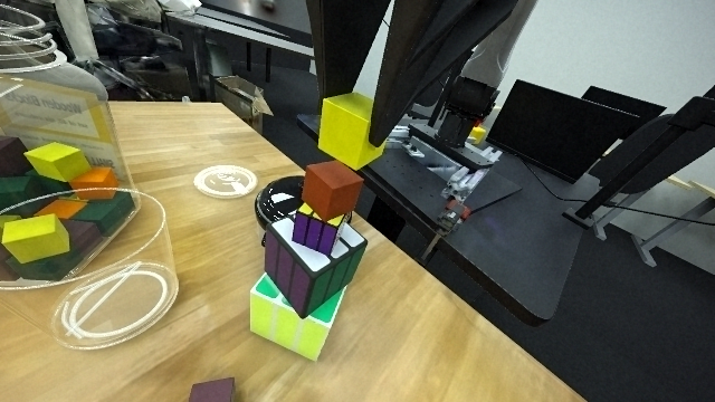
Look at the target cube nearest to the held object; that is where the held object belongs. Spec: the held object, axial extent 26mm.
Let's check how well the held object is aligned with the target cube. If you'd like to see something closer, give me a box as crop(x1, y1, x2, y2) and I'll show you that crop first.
crop(210, 60, 390, 240)
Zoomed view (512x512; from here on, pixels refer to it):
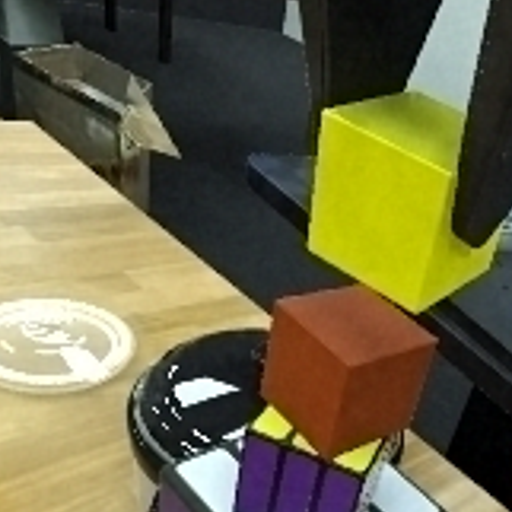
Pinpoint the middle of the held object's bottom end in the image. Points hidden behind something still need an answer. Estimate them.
[401, 260]
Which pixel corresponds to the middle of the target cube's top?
[358, 319]
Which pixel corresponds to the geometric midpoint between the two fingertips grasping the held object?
[402, 207]
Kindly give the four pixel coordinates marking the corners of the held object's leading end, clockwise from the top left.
[305, 250], [389, 214], [489, 270], [415, 316]
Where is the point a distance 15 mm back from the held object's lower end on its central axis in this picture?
[417, 186]
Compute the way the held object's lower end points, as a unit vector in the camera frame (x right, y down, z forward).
[-0.21, 0.72, 0.66]
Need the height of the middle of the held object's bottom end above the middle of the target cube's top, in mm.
17.9
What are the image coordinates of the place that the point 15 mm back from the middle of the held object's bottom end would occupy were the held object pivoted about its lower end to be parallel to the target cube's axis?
[422, 184]
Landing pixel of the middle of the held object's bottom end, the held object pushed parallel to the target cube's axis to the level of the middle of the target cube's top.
[379, 338]
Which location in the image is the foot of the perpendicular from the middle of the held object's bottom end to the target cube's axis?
[378, 242]
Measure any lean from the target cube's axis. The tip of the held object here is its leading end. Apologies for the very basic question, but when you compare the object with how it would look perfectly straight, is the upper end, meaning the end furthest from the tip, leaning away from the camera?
No
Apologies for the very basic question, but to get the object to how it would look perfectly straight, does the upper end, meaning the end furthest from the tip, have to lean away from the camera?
Yes
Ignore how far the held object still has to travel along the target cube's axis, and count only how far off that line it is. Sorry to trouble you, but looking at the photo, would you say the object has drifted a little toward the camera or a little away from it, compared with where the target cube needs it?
toward
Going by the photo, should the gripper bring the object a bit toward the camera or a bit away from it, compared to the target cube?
A bit away from the camera, 5.4 mm.
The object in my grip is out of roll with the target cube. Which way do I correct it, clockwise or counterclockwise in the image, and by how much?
Clockwise, by 11°.
